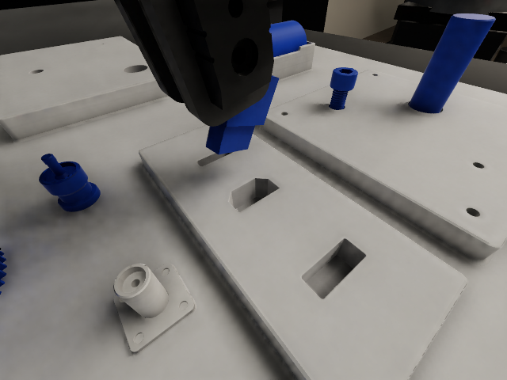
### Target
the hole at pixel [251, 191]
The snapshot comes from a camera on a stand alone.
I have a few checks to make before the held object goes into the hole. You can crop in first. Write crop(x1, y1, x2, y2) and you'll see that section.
crop(150, 90, 280, 220)
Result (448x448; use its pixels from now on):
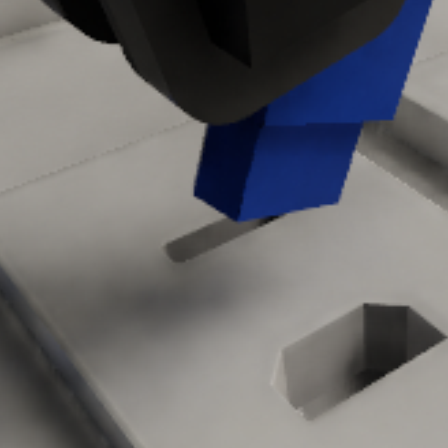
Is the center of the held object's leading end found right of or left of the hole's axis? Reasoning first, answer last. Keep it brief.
Lower end at [263, 195], hole at [351, 350]
Gap along the axis ≈ 13.5 mm
Pushed straight in, it lands at [275, 292]
Its miss has a component of 70.6 px left
Scale that way ≈ 8.96 px/mm
Offset = 70.6 / 8.96 = 7.9 mm
So: Left
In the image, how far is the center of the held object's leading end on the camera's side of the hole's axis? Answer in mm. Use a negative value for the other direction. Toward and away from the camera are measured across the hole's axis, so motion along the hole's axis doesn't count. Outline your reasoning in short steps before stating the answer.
Lower end at [263, 195], hole at [351, 350]
Gap along the axis ≈ 13.5 mm
Pushed straight in, it lands at [275, 292]
Its miss has a component of 63.6 px away from the camera
Scale that way ≈ 6.17 px/mm
Offset = 63.6 / 6.17 = 10.3 mm
So: -10.3
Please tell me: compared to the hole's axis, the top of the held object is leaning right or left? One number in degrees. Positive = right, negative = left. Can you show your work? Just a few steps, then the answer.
Lower end at [263, 195]
10 mm back along its center line: [287, 101]
If it were straight, that would be at [252, 107]
The difference has a component of 35.1 px right
At about 10.43 px/mm, that's 35.1 / 10.43 = 3.4 mm
Its top leans asin(3.4 / 10) = 20° that way, so its lower end points left
So: +20
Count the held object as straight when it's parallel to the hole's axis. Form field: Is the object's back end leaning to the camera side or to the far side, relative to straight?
The back end leans 14° to the far side.
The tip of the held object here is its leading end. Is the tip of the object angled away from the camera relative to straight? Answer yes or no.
no
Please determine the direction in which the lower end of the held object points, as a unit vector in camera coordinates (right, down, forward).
[-0.30, 0.83, 0.48]
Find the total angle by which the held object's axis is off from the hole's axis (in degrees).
24
